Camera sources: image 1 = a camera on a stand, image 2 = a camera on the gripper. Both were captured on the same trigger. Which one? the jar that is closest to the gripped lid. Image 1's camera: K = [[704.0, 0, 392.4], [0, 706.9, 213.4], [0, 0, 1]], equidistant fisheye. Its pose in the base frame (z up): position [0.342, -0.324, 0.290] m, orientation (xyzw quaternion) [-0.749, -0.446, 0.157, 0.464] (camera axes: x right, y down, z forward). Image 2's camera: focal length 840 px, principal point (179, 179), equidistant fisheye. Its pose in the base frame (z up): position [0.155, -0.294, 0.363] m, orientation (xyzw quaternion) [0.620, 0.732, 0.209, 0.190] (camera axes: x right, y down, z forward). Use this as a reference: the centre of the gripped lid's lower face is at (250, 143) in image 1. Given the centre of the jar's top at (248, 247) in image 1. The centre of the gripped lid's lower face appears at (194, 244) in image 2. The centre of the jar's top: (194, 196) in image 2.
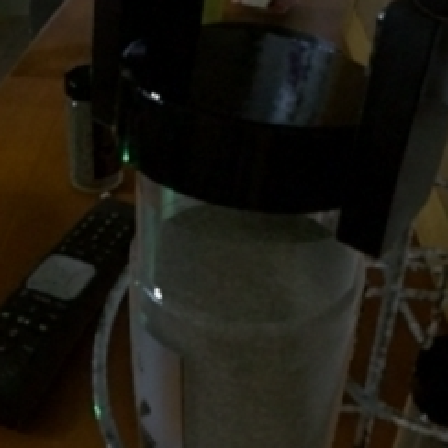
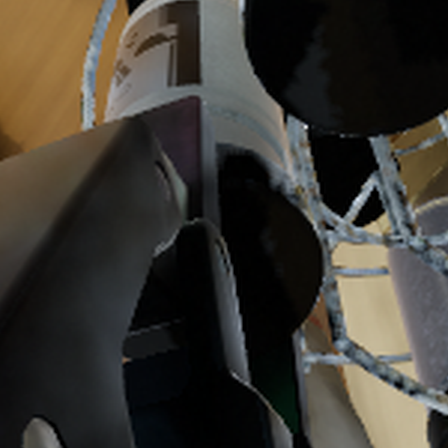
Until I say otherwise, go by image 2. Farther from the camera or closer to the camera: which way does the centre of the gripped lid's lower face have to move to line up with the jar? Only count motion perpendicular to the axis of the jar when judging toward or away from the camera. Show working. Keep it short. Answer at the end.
Image 2: leading end at (194, 244), jar at (194, 196)
Image 1: leading end at (250, 143), jar at (248, 247)
Let g be the gap along the axis, d the offset away from image 2's camera, and s the offset to the right in image 2
s ≈ 0.1 mm
In image 2 it looks 9.0 mm out along the axis: 0.56 g + 0.83 d = 9.0
In image 1 it looks 16.8 mm out along the axis: 0.81 g - 0.47 d + 0.35 s = 16.8
Solving: g = 19.4 mm, d = -2.2 mm
Answer: Farther
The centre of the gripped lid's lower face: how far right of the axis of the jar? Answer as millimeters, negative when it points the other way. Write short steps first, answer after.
Leading end at (194, 244), jar at (194, 196)
Gap along the axis ≈ 19.4 mm
Pushed straight on, it lands at (195, 187)
Its miss has a component of 0.7 px right
Scale that way ≈ 4.8 px/mm
Offset = 0.7 / 4.8 = 0.1 mm
Answer: 0.1
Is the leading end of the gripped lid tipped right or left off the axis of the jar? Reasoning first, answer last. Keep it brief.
Leading end at (194, 244)
10 mm back along its center line: (200, 277)
If it were straight, that would be at (194, 277)
The difference has a component of 5.3 px right
At about 5.58 px/mm, that's 5.3 / 5.58 = 0.9 mm
Its rear end leans asin(0.9 / 10) = 5° that way, so its leading end points left
Answer: Left
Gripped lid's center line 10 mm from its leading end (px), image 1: (261, 86)
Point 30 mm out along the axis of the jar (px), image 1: (263, 88)
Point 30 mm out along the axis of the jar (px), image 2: (193, 289)
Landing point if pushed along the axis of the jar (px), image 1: (242, 241)
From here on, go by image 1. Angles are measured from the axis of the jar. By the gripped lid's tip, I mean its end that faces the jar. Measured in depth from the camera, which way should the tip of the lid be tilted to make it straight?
Away from the camera
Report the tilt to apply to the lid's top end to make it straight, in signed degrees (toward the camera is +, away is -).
+3°
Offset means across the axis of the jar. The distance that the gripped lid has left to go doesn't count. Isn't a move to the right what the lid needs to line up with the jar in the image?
Yes
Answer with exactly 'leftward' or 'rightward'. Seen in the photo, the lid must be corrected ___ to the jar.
rightward
